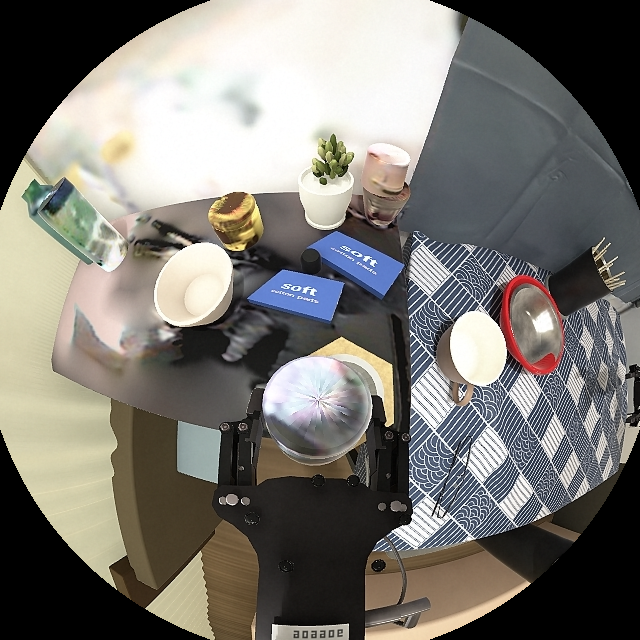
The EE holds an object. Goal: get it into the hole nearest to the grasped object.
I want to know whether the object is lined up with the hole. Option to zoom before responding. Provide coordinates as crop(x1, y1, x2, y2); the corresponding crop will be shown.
crop(200, 330, 410, 540)
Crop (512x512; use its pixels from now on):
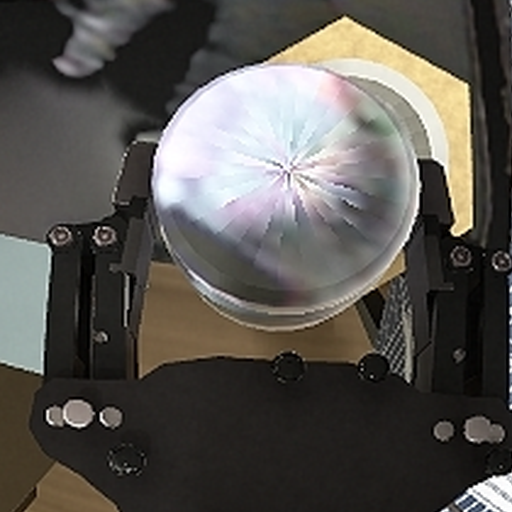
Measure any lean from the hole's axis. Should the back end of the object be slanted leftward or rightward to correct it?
It should be slanted leftward.
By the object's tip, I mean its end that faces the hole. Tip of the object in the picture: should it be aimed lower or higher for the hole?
higher
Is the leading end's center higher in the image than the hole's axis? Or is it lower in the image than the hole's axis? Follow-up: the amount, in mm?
21 mm lower
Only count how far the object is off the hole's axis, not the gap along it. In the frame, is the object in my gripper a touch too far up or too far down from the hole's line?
down
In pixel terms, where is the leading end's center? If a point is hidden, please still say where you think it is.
(278, 231)
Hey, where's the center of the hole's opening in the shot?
(347, 160)
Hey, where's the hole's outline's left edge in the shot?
(260, 161)
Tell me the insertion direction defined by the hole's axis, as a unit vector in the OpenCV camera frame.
[0.00, 0.31, 0.95]
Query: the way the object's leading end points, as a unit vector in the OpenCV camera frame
[-0.07, 0.67, 0.74]
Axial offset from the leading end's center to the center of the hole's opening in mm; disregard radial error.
Can't tell exactly when looking along the axis: probably 21 to 42 mm. A side view would help.
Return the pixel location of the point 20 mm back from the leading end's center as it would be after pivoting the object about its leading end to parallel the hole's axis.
(275, 241)
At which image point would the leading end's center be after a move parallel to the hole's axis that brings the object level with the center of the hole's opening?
(281, 218)
